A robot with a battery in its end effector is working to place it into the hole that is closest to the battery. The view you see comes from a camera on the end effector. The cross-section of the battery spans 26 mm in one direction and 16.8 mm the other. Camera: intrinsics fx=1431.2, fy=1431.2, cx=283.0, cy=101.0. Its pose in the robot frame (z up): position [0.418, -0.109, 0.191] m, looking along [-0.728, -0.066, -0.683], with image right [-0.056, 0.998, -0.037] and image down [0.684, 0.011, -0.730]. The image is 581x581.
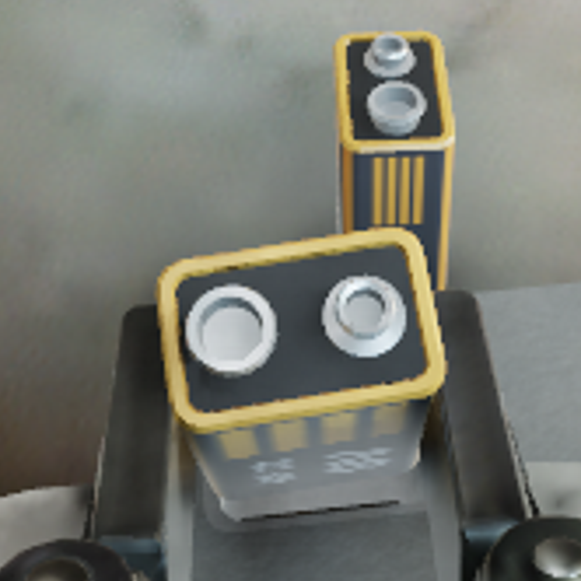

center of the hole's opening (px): (323, 449)
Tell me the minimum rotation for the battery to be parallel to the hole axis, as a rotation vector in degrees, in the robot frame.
[1, -23, 0]
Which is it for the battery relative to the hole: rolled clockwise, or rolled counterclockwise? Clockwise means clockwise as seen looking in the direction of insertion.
counterclockwise
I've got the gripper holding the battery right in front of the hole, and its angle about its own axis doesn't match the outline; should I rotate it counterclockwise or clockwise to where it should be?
Rotate it 2.1° clockwise.
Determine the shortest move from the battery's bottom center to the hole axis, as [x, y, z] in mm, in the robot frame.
[-0.3, 1.8, 0.0]
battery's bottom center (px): (307, 418)
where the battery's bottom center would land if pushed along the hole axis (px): (309, 450)
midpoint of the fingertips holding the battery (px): (303, 368)
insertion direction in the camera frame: [0.04, 0.73, 0.68]
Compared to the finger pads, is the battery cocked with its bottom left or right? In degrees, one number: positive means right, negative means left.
0.6
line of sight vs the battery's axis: 11.1 degrees
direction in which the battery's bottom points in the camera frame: [0.04, 0.40, 0.92]
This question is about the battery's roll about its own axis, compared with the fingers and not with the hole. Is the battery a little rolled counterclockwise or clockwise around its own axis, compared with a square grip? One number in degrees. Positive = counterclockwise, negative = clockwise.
6.7
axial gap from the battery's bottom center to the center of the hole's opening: 7.0 mm
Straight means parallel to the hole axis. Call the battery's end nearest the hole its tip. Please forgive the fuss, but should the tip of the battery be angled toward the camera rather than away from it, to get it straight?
Yes
